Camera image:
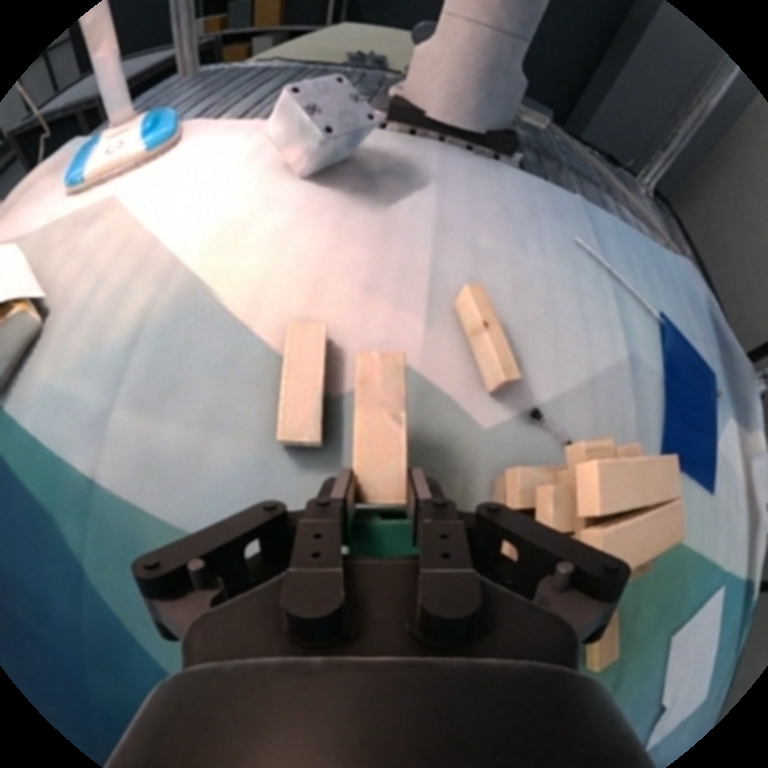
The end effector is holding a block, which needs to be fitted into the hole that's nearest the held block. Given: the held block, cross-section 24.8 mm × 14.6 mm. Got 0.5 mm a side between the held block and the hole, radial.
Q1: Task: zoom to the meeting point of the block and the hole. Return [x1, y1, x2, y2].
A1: [260, 320, 500, 560]
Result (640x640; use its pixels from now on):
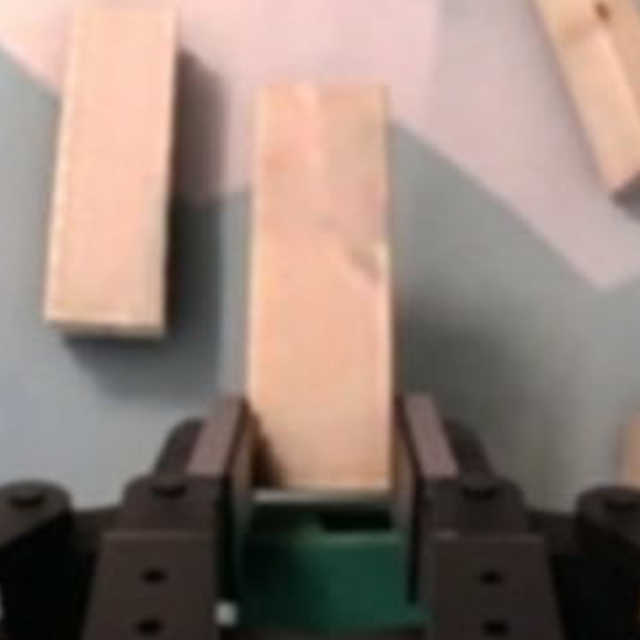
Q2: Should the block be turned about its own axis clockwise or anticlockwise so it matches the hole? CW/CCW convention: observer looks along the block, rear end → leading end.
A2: anticlockwise
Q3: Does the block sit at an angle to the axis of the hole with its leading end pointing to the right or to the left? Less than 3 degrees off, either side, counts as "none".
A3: none
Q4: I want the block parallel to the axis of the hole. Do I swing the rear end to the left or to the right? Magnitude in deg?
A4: 1 degree right
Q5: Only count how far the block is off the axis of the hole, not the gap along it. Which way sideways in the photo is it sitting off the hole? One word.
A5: left
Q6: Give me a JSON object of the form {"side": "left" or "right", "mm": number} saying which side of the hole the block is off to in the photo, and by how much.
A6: {"side": "left", "mm": 12.3}
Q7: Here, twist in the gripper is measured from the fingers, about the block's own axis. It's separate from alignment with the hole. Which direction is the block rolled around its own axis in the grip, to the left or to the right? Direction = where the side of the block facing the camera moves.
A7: left
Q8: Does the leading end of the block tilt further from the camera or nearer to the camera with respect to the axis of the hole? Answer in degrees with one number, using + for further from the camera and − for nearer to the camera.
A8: -11
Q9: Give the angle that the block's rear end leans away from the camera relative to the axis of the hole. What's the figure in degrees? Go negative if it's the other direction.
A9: +11
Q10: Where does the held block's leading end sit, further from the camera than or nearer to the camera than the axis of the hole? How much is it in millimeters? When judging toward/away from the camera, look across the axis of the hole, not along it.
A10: 1.9 mm further
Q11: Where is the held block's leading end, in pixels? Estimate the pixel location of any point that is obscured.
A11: (321, 491)
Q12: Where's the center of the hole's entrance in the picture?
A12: (391, 520)
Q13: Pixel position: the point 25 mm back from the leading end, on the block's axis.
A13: (322, 352)
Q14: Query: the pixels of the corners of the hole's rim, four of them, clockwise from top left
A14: (312, 512), (449, 507), (476, 527), (325, 533)
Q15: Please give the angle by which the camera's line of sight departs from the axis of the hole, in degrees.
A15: 76
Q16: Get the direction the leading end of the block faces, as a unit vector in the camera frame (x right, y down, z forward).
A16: [-0.01, 0.94, -0.35]
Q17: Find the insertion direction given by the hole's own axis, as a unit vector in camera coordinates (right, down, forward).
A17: [-0.02, 0.99, -0.16]
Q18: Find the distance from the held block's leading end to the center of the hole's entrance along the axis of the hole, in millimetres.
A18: 4.7
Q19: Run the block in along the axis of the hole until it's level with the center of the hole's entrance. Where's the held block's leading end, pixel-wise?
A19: (321, 516)
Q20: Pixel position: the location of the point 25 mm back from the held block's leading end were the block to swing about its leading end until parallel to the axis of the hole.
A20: (324, 351)
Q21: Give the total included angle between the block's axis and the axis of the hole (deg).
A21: 11
